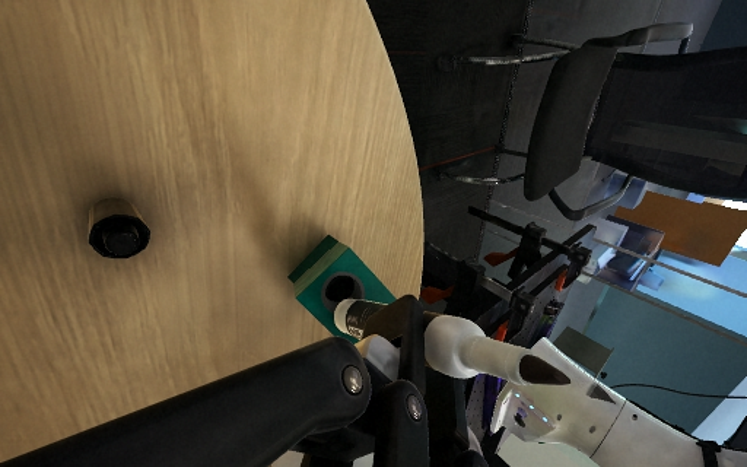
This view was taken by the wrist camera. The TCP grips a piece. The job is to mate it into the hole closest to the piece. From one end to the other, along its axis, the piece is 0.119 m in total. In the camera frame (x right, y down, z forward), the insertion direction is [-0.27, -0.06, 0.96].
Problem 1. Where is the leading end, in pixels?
(350, 315)
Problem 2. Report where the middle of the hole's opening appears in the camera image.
(344, 293)
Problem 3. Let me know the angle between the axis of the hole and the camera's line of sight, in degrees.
17.6
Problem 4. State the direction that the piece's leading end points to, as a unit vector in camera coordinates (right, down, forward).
[-0.43, 0.12, 0.89]
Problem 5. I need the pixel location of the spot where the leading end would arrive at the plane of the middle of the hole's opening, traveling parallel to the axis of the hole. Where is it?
(348, 312)
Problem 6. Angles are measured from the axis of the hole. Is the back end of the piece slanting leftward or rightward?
It slants rightward.
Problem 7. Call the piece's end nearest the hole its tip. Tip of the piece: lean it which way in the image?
Right
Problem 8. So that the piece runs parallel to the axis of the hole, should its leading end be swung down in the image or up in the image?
up
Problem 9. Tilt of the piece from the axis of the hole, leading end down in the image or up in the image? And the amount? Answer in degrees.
10.5° down
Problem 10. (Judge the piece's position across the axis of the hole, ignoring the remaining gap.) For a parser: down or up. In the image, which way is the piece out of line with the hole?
down
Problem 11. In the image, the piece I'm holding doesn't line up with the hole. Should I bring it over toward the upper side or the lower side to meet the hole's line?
upper
